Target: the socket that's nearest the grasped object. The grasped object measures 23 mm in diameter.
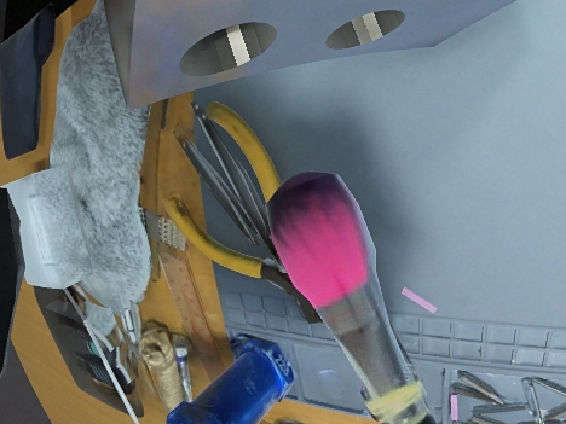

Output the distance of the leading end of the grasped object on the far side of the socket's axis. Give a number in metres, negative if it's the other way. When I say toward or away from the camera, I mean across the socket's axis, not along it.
0.0099
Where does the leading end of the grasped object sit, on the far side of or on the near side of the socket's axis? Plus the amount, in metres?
far side, 0.0099 m
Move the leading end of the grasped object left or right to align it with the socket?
left
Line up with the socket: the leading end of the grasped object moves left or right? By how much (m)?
left, 0.0048 m
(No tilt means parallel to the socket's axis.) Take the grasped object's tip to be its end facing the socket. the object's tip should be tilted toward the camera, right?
yes
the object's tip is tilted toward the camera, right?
no
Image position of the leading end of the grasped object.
(296, 177)
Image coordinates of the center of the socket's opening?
(228, 50)
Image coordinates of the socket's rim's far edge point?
(235, 67)
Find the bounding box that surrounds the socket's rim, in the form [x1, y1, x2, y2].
[179, 22, 276, 76]
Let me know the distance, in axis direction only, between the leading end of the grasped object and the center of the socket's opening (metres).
0.0339 m
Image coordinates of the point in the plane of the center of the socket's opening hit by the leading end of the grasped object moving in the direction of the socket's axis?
(252, 57)
